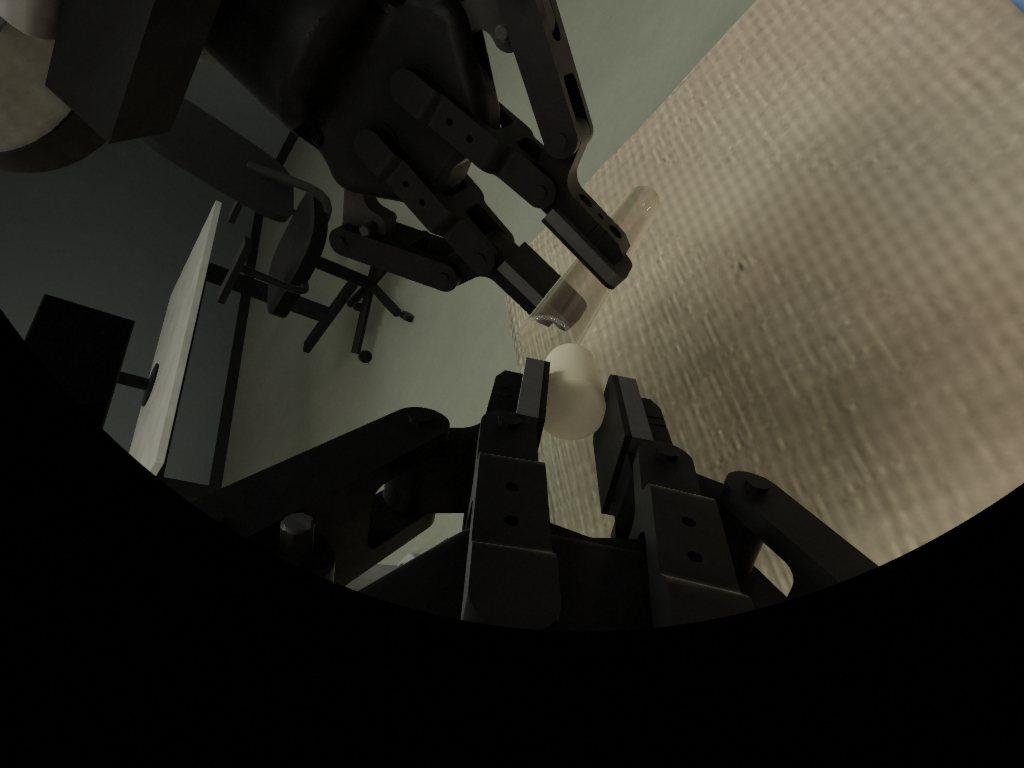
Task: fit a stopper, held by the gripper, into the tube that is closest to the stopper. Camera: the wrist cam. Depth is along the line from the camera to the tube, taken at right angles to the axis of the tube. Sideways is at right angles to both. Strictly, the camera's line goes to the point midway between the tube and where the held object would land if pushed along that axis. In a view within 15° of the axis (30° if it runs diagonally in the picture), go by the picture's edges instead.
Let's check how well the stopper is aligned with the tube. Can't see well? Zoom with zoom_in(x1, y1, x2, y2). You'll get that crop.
zoom_in(460, 250, 670, 460)
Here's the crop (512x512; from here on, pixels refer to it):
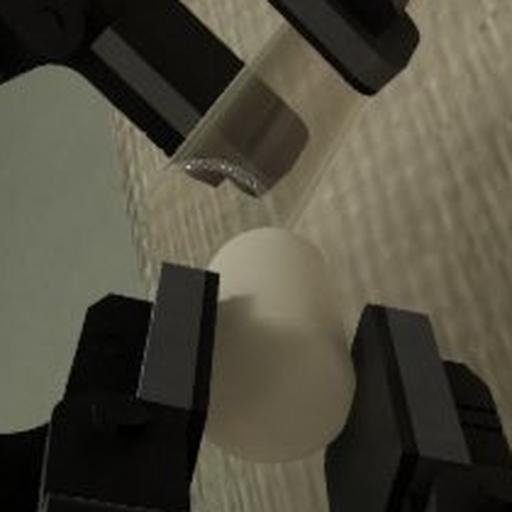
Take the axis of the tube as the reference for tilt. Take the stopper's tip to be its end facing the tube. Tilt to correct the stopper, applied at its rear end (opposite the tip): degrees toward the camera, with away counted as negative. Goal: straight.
-10°
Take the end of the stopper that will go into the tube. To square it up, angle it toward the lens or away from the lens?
Toward the lens
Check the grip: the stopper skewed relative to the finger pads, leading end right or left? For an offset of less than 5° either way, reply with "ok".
ok
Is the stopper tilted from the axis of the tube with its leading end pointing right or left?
left
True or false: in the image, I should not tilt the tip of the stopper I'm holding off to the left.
True
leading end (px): x=269, y=282
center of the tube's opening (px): x=208, y=231
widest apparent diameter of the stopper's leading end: 127 px
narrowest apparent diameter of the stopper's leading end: 114 px
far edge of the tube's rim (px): x=179, y=279
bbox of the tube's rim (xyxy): [145, 170, 272, 289]
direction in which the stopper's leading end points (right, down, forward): [0.08, -0.44, 0.89]
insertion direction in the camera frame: [0.34, -0.47, 0.81]
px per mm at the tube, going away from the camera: 6.5
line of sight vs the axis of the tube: 31°
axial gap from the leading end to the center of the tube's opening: 6 mm
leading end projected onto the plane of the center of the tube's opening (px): x=280, y=263
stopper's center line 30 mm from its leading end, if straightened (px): x=200, y=401
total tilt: 16°
